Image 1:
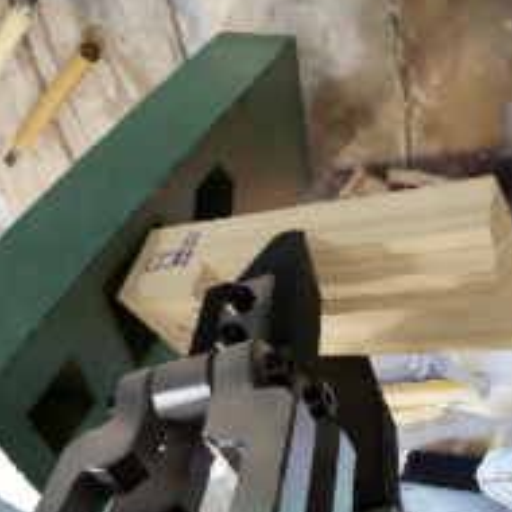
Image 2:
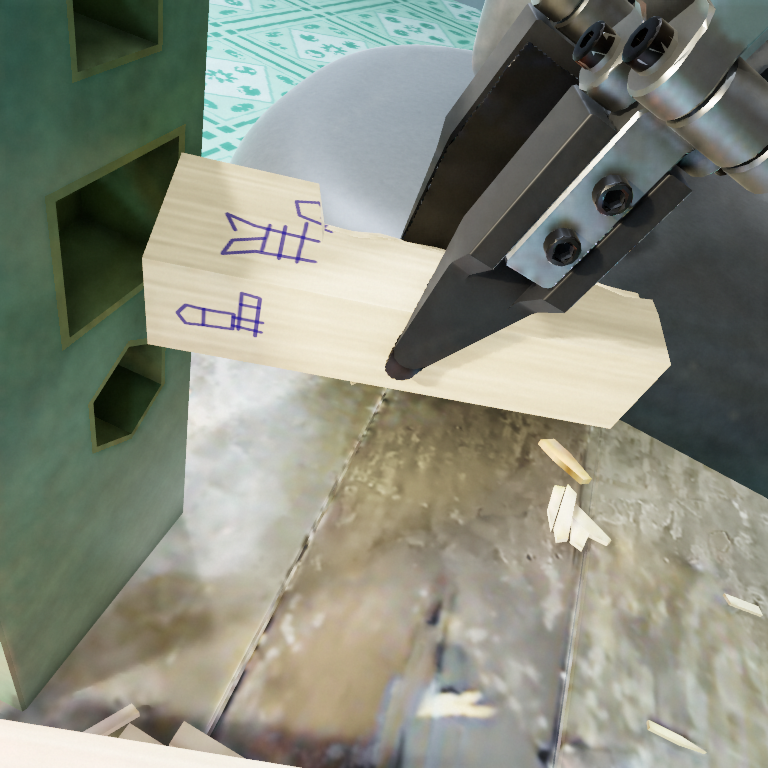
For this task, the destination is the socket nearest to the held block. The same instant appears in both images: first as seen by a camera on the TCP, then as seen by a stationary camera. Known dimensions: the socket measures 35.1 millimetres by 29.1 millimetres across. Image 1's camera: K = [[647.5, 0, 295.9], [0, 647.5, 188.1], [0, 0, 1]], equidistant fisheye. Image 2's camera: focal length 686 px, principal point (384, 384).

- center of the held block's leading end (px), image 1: (166, 293)
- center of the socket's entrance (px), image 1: (146, 296)
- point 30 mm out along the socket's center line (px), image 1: (234, 320)
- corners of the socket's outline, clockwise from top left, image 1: (157, 221), (183, 302), (137, 368), (101, 288)
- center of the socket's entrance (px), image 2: (125, 234)
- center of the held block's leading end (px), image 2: (164, 248)
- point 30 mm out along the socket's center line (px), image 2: (261, 292)
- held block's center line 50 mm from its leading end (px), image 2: (408, 298)
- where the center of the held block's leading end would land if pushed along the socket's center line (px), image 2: (132, 234)
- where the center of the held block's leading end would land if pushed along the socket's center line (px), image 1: (146, 288)
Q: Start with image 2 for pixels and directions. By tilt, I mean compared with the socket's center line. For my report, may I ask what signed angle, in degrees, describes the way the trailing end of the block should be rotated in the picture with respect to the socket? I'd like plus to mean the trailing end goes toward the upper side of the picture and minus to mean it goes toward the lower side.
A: -12°
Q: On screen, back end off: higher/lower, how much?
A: Higher, 12°
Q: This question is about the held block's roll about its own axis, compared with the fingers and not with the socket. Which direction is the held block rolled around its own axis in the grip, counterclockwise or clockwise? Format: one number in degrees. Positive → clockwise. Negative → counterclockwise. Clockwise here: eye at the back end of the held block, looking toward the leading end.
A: -11
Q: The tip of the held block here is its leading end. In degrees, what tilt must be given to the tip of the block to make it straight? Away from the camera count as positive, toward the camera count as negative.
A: +17°
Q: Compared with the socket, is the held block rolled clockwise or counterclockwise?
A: counterclockwise
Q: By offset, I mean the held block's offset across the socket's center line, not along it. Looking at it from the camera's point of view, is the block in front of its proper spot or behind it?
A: behind
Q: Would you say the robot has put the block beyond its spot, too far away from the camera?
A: Yes
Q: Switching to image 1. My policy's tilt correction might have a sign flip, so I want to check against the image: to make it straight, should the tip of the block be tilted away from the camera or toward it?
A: The tip should be tilted toward the camera.
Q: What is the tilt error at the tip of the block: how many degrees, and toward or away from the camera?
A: 16° away from the camera
